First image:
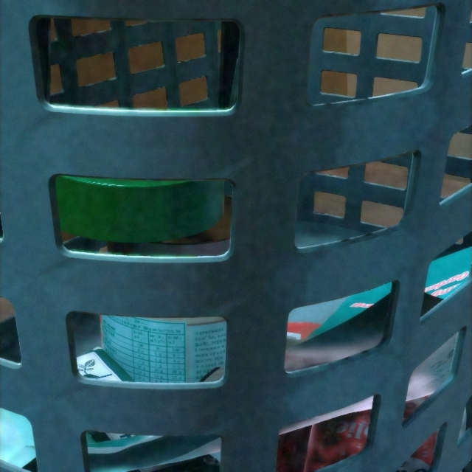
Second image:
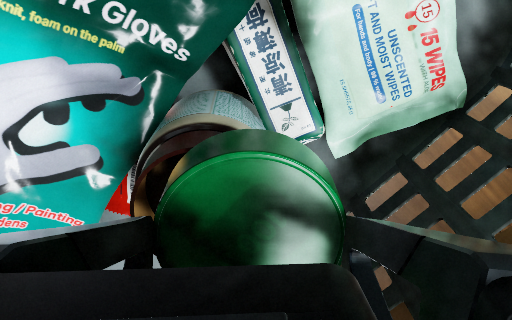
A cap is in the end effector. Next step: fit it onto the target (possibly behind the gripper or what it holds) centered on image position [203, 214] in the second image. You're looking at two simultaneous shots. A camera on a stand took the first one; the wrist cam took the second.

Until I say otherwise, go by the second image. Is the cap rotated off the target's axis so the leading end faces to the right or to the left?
right
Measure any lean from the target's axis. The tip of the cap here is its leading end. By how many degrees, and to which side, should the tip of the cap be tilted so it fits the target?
2° to the left
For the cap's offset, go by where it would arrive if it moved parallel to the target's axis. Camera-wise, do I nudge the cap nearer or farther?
farther
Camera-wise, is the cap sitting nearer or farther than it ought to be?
nearer
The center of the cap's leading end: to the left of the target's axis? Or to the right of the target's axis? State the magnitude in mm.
18.5 mm right
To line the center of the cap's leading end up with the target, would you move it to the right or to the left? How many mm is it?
18.5 mm left
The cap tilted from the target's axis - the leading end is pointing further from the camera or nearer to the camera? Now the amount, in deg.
1° further
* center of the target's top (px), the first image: [183, 216]
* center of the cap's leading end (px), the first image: [134, 209]
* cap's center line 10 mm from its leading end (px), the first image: [134, 183]
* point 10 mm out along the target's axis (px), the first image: [183, 191]
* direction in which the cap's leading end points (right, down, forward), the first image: [-0.04, 0.93, 0.37]
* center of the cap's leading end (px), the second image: [250, 210]
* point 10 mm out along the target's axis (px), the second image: [201, 228]
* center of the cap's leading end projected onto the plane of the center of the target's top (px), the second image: [250, 203]
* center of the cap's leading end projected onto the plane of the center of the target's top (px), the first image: [134, 222]
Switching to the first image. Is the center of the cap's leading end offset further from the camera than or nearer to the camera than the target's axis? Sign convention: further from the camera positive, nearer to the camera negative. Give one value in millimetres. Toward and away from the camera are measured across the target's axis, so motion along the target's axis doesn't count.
-5.8
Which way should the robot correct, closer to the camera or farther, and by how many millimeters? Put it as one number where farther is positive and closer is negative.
+5.8 mm
